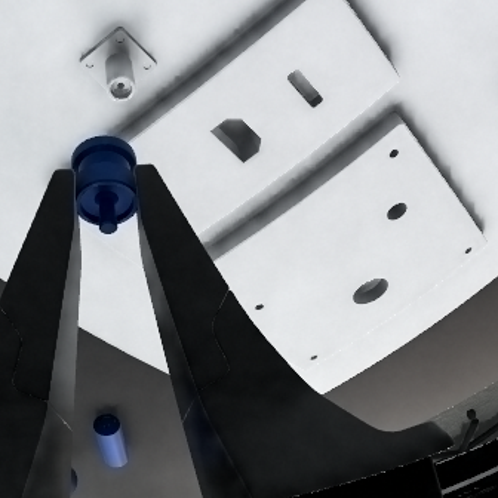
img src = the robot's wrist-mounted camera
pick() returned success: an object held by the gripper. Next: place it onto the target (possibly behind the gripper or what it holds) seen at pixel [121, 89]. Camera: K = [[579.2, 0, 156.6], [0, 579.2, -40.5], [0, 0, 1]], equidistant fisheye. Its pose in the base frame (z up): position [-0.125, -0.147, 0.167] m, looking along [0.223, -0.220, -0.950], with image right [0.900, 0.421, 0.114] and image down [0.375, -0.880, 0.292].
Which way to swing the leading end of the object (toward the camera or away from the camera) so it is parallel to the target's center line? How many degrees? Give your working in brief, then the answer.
Leading end at x=103, y=160
20 mm back along its center line: x=107, y=221
If it were straight, that would be at x=107, y=219
The difference has a component of 1.9 px away from the camera
At about 3.66 px/mm, that's 1.9 / 3.66 = 0.5 mm
Its back end leans asin(0.5 / 20) = 1° that way, so its leading end points toward the camera
Answer: away, 1°
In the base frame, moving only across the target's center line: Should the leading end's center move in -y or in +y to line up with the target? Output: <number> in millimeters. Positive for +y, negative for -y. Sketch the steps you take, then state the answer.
Move right ≈ 6.0 mm, along [0.89, 0.46, 0.00]
Move away from the camera ≈ 3.2 mm, along [0.46, -0.89, 0.00]
y: 6.0 × 0.46 + 3.2 × -0.89 = -0.1 mm
Answer: -0.1
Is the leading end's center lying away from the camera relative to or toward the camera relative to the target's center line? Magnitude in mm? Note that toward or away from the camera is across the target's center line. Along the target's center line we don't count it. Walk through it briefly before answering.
Leading end at x=103, y=160, target at x=121, y=89
Gap along the axis ≈ 36.9 mm
Pushed straight on, it lands at x=99, y=81
Its miss has a component of 9.8 px toward the camera
Scale that way ≈ 3.08 px/mm
Offset = 9.8 / 3.08 = 3.2 mm
Answer: toward, 3.2 mm
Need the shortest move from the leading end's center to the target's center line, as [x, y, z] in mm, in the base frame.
[6.7, -0.1, 0.0]
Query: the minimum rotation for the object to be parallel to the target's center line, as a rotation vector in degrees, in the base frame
[-1, -1, 0]
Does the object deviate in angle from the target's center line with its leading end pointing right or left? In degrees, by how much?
0°
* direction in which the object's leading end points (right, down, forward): [-0.12, -0.32, 0.94]
